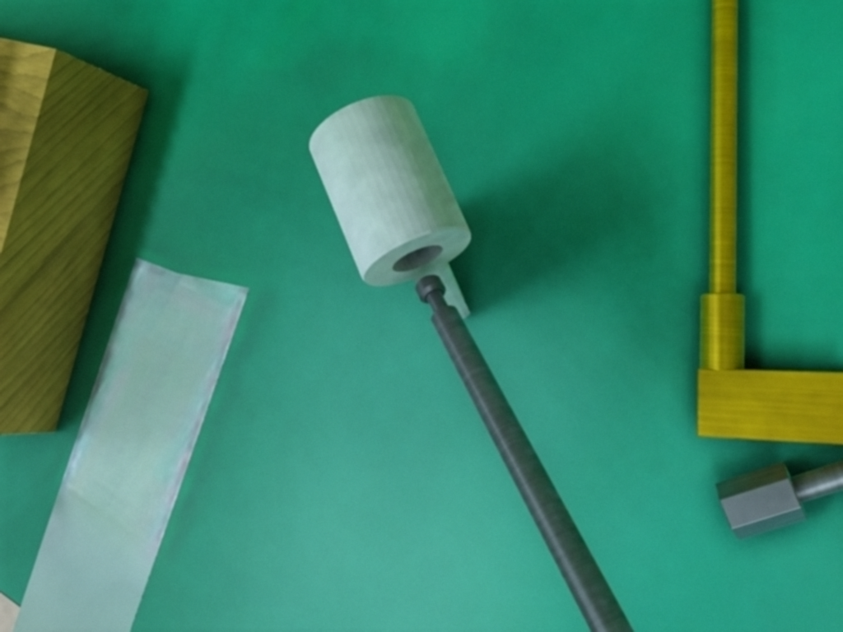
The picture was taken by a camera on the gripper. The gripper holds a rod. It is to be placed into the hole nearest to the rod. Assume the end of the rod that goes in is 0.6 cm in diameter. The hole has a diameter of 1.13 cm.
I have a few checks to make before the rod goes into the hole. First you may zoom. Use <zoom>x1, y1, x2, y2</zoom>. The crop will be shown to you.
<zoom>320, 150, 570, 400</zoom>
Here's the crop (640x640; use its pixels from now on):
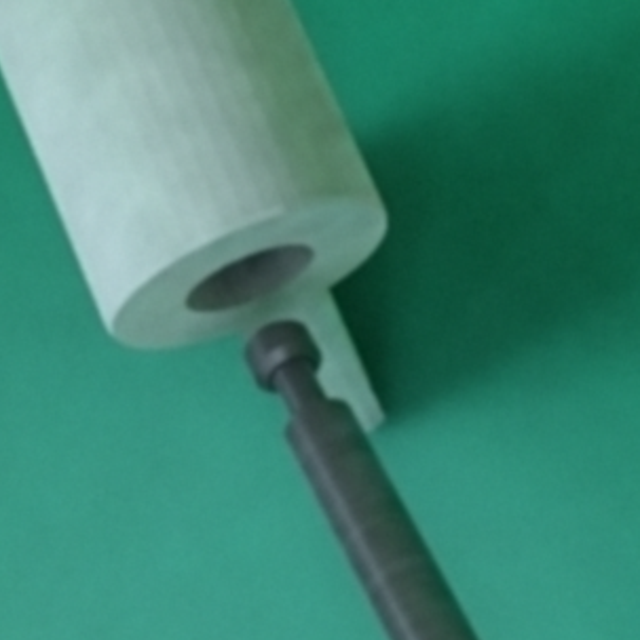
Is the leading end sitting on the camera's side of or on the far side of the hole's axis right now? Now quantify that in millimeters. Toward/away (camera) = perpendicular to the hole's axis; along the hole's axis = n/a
7.4 mm to the far side
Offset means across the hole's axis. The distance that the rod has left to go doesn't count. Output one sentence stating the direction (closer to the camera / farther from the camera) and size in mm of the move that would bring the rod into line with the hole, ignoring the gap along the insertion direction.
Move it 7.4 mm closer to the camera.
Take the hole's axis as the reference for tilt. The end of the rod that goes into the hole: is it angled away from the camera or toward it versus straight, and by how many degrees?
Away from the camera, 24°
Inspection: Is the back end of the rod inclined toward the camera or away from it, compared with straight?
The back end is inclined 24° toward the camera.
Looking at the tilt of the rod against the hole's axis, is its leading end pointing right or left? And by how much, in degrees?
4° left
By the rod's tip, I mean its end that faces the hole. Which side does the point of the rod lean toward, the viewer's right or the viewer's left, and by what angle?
The viewer's left, 4°
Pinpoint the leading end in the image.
(273, 340)
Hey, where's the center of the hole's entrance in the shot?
(250, 278)
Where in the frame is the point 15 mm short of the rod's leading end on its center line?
(341, 466)
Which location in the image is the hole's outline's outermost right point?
(314, 251)
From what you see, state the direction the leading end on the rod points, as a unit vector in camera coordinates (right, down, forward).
[-0.35, -0.70, 0.63]
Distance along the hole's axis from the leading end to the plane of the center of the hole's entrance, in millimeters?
3.3 mm
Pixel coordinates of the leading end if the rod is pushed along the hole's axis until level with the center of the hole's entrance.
(258, 305)
